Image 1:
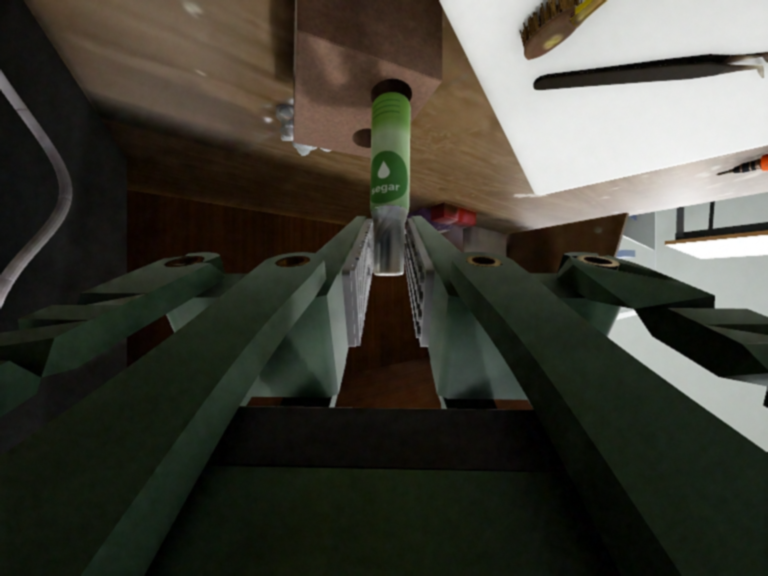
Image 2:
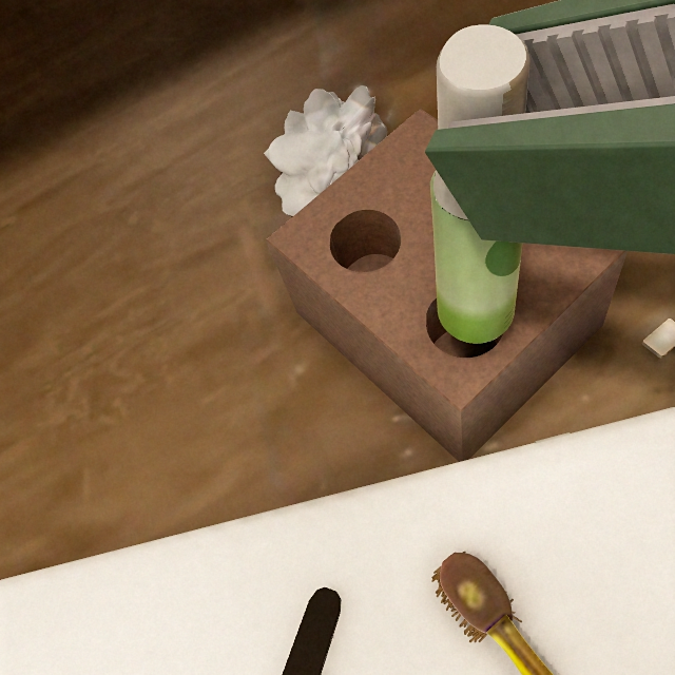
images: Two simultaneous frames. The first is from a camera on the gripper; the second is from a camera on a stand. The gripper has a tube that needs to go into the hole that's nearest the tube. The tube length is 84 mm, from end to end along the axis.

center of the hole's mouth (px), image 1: x=391, y=96
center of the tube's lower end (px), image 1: x=390, y=105
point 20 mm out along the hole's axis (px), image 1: x=391, y=135
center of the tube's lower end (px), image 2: x=475, y=311
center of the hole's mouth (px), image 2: x=465, y=321
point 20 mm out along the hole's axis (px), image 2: x=464, y=283
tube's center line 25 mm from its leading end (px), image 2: x=477, y=260
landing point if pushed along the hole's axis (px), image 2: x=475, y=324
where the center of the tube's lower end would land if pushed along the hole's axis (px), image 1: x=390, y=91

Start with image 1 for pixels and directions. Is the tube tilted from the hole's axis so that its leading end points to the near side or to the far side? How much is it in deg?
1° to the far side

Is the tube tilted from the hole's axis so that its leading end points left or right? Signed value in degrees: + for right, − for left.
0

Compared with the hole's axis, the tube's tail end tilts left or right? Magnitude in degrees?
0°

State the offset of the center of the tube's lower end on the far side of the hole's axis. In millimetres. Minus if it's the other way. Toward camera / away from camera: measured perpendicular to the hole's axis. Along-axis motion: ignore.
-2.9

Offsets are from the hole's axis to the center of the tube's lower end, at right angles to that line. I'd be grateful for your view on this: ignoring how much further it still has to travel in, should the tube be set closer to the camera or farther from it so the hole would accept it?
farther

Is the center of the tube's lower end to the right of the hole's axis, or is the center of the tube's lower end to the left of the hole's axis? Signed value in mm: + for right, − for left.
0.0

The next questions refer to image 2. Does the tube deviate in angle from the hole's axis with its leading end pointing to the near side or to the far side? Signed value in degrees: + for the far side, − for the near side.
1

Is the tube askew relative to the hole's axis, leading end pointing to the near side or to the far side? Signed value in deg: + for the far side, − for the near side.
1
